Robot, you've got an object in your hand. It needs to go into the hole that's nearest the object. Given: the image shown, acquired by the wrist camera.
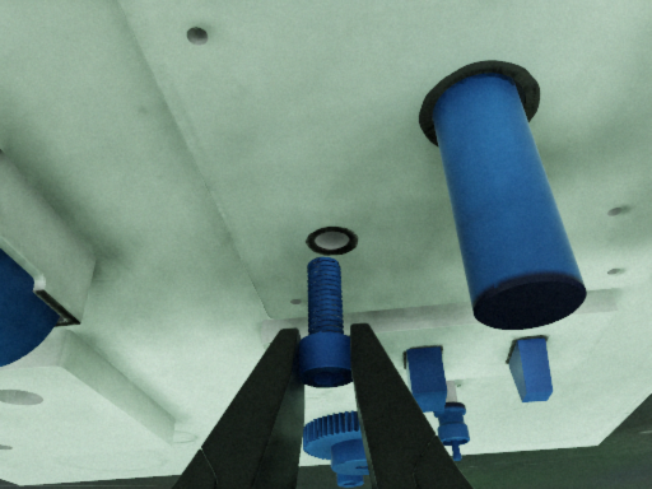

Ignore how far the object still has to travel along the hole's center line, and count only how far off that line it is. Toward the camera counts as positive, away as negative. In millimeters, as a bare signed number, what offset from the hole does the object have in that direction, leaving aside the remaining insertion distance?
1.8
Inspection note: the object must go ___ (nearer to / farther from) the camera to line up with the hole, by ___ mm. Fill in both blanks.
Farther from, 1.8 mm
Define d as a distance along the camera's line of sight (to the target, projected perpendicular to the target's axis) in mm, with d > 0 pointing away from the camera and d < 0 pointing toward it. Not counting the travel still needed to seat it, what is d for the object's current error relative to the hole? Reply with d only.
-1.8
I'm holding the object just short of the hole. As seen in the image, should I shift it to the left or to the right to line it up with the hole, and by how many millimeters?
To the right, 2.3 mm
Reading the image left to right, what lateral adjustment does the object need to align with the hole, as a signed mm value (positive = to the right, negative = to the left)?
+2.3 mm
